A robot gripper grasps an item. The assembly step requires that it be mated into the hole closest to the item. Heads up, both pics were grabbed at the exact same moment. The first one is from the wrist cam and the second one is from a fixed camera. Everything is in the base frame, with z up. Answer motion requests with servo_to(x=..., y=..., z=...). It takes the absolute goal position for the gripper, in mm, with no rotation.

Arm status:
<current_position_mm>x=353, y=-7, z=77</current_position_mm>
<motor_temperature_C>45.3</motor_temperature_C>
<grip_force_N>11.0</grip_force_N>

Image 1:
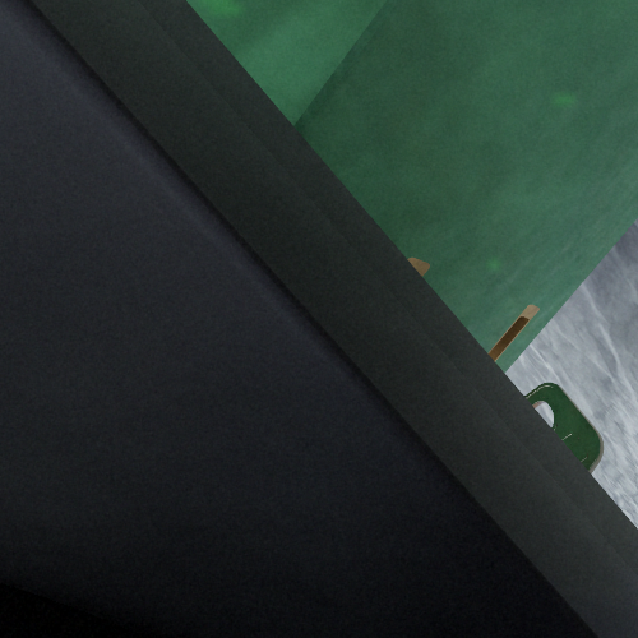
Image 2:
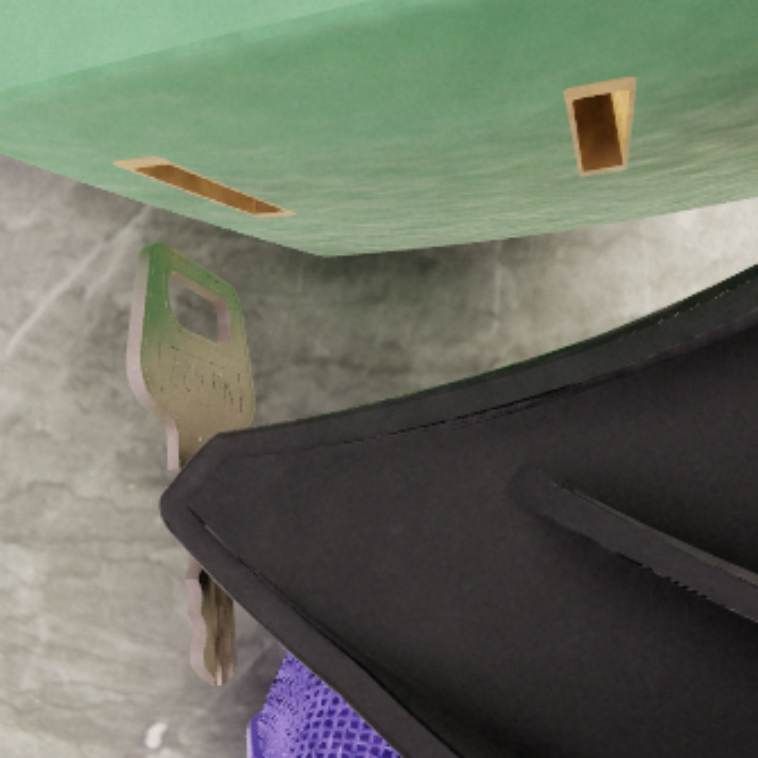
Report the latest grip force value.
11.0 N
